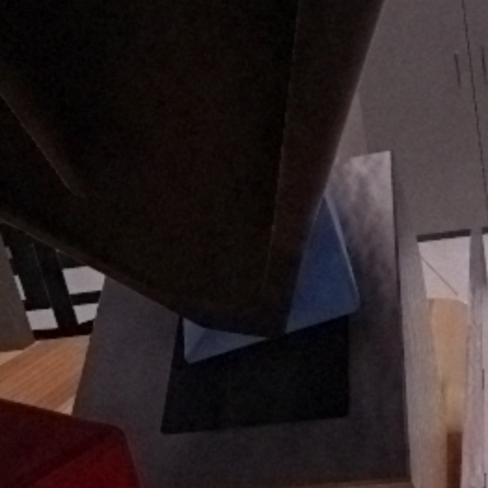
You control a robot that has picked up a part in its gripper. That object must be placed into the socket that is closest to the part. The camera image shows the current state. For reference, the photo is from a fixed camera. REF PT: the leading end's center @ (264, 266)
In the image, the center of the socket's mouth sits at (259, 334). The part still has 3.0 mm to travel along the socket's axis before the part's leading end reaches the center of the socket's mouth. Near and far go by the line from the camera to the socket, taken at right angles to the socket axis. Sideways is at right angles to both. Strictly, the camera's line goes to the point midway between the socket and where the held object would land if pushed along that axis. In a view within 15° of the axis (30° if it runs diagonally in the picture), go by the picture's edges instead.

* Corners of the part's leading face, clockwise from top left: (180, 227), (328, 181), (363, 311), (187, 366)
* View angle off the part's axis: 42°
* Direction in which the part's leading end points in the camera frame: [0.19, 0.58, 0.79]
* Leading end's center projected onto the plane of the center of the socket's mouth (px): (270, 275)
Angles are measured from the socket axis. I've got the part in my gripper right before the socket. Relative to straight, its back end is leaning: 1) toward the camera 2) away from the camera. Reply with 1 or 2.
2
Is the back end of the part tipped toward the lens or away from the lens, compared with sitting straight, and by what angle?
Away from the lens, 2°
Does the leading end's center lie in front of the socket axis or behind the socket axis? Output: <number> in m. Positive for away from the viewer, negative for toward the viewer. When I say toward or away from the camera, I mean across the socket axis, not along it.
0.0088
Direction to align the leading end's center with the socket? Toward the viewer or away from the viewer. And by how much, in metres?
Toward, 0.0088 m
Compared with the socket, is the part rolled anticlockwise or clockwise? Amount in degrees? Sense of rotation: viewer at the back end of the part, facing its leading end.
Anticlockwise, 12°
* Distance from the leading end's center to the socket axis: 0.0113 m
